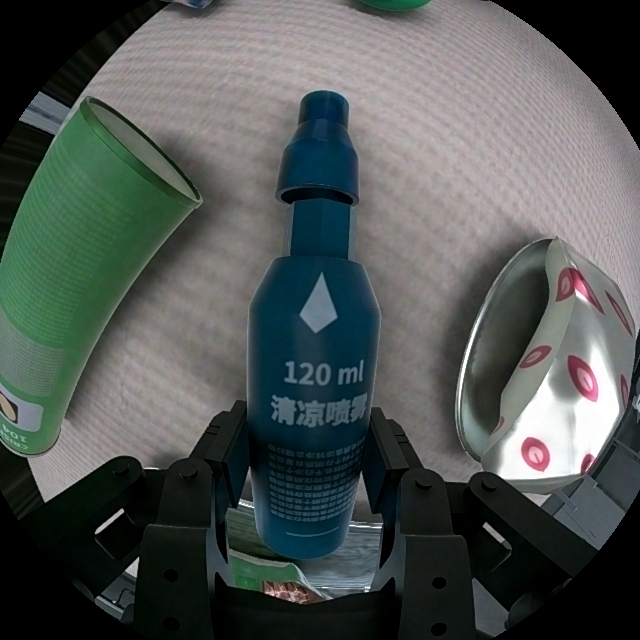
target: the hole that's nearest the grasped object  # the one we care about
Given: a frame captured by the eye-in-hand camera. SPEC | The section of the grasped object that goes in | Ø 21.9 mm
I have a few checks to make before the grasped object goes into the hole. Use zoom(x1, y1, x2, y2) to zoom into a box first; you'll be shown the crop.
zoom(160, 120, 530, 490)
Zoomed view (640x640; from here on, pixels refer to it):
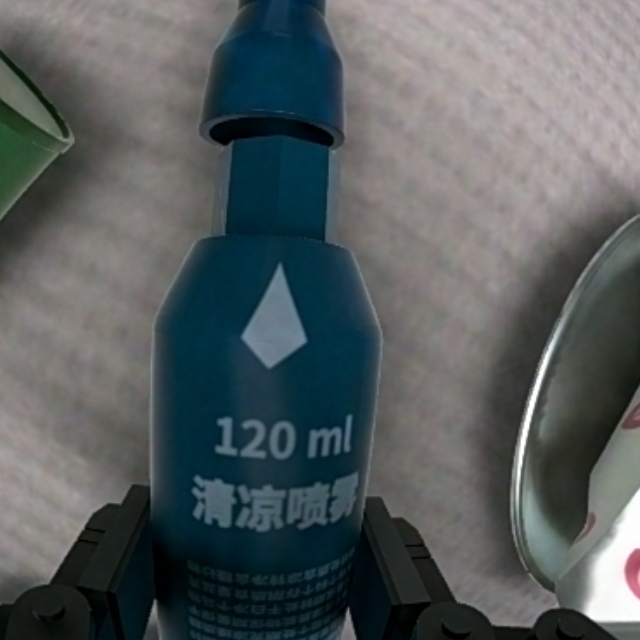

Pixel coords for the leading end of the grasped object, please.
[279, 158]

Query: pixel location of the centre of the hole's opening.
[271, 137]

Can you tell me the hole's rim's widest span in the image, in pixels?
125 px

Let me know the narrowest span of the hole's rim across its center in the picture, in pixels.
36 px

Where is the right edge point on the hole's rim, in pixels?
[333, 143]

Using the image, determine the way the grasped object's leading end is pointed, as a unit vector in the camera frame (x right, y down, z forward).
[0.07, -0.99, -0.08]

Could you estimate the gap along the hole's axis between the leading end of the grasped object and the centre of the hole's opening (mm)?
5.0 mm

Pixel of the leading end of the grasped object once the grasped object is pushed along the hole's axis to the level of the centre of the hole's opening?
[281, 134]

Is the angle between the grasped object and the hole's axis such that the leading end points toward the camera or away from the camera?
away

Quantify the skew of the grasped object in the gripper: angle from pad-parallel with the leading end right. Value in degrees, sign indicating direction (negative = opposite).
0

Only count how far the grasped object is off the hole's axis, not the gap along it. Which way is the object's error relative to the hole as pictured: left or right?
Right

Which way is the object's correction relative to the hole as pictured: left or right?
Left

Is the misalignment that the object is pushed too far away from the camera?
No

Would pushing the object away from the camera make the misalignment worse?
No

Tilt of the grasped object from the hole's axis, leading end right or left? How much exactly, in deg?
0°
